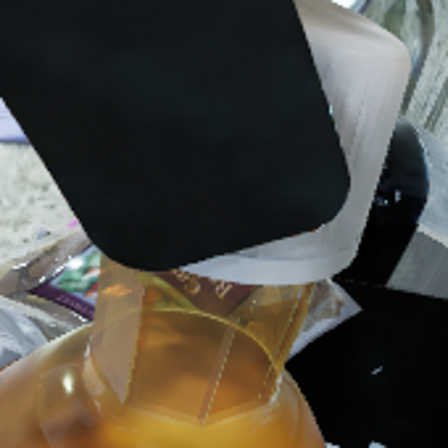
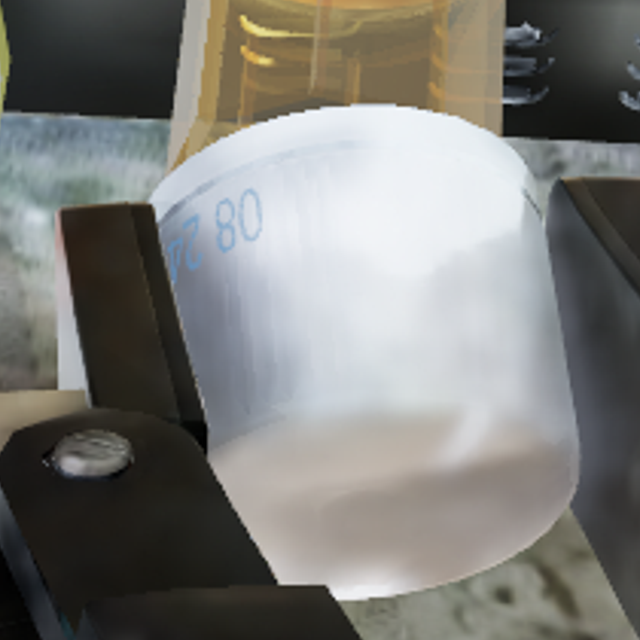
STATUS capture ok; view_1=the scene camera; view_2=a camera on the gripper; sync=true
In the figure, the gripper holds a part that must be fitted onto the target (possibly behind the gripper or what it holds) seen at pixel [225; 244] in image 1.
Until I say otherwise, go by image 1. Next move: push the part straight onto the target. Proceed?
Not yet. Swing the part's back end 5 degrees right and 8 degrees toward the camera, pivoting on its leading end. Then slide it straight on.
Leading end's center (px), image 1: (233, 213)
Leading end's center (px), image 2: (334, 231)
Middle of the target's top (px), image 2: (328, 184)
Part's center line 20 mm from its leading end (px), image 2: (364, 457)
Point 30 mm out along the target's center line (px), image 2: (307, 537)
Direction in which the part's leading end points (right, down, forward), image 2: [-0.01, -0.81, 0.59]
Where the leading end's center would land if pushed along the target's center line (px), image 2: (337, 184)
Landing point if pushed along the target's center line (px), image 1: (225, 240)
